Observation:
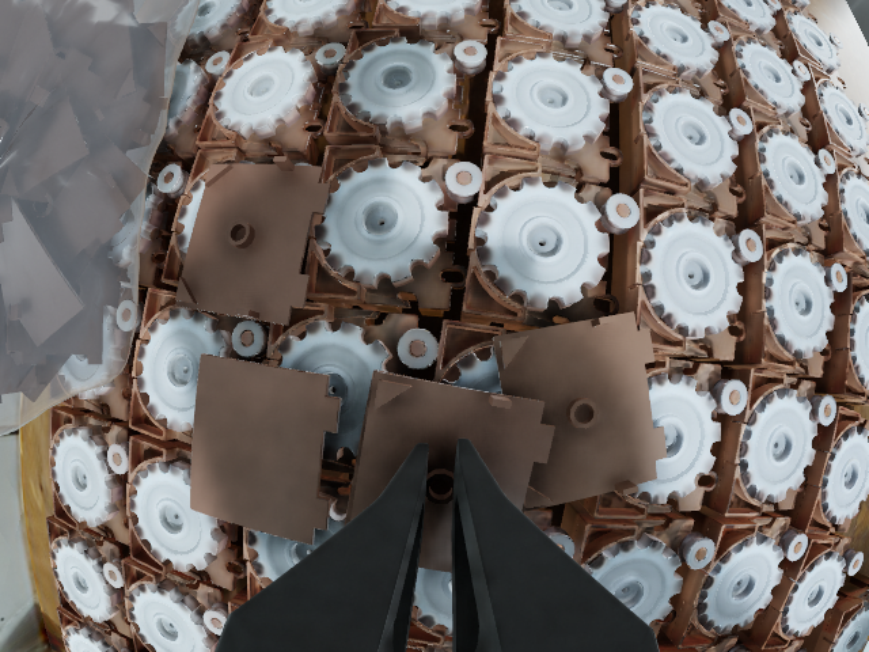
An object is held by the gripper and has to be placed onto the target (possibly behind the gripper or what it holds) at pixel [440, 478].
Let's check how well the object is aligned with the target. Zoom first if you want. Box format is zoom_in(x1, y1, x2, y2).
zoom_in(350, 232, 770, 652)
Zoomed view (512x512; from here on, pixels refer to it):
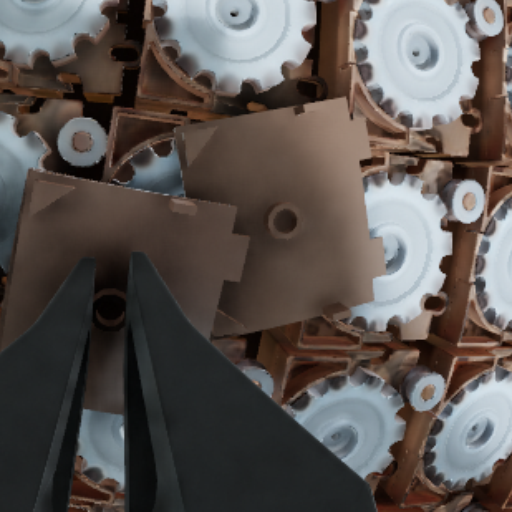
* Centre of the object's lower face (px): [120, 306]
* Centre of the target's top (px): [109, 300]
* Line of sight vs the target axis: 15 degrees
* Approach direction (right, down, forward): [0.05, 0.10, 0.99]
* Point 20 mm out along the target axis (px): [105, 324]
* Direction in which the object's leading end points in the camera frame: [0.02, 0.04, 1.00]
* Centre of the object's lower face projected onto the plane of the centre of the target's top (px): [121, 301]
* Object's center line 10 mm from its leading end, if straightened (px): [120, 318]
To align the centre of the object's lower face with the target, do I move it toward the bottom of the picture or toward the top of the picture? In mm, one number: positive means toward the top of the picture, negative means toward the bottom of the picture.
0.1
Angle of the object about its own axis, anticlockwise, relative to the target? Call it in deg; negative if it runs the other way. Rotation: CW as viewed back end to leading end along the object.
1
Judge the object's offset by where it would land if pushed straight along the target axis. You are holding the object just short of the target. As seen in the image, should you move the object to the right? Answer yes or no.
No
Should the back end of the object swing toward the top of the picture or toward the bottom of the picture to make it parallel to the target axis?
Up
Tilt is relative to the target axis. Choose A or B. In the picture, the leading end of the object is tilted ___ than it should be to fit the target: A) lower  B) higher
B
